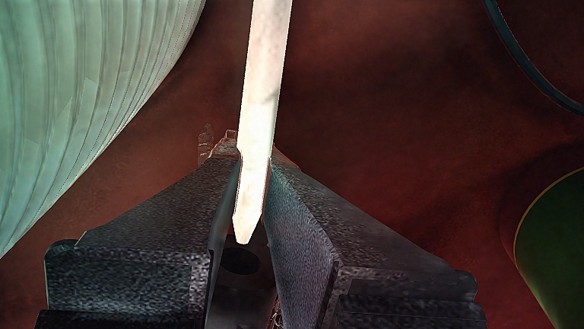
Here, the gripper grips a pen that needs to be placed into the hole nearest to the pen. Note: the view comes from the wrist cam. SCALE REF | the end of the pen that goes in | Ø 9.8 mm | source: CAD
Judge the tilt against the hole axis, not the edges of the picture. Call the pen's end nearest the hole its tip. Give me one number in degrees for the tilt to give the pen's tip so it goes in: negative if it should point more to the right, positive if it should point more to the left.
+6°
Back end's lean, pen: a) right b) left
b
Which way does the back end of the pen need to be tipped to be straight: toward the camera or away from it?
The back end needs to be tipped toward the camera.
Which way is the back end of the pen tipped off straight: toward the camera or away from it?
The back end is tipped away from the camera.
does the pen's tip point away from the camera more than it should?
no
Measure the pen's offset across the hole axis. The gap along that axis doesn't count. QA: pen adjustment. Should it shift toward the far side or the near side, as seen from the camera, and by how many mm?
Near side, 5 mm
